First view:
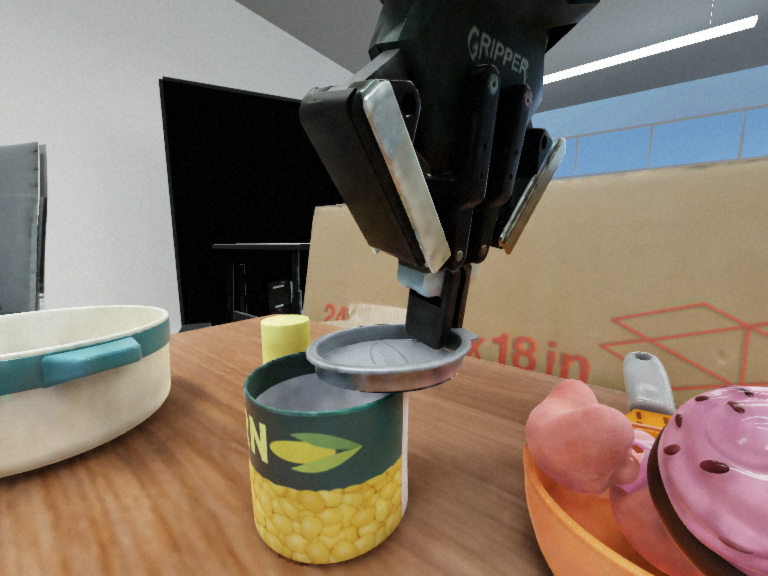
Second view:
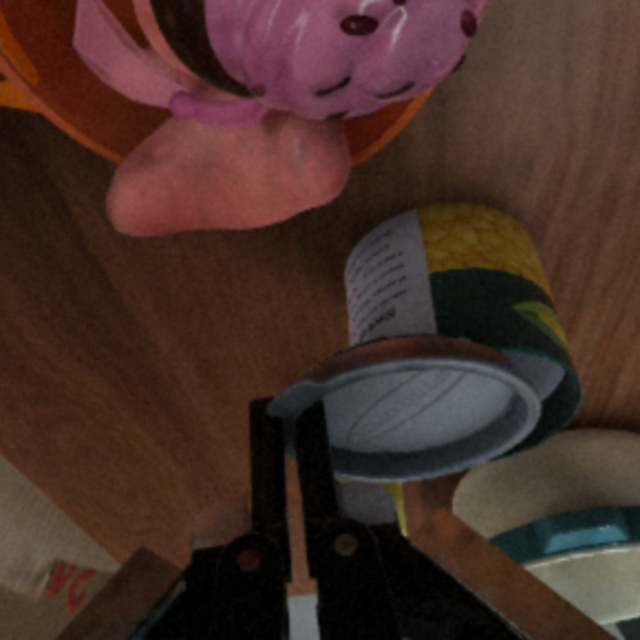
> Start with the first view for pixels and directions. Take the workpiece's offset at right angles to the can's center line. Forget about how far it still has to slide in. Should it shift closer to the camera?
Yes

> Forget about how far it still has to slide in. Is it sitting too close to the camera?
No

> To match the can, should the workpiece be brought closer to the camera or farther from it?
Closer

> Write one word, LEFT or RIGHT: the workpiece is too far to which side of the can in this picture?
RIGHT

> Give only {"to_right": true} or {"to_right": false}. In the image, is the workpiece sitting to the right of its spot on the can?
{"to_right": true}

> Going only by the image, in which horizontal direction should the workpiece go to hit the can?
Leftward
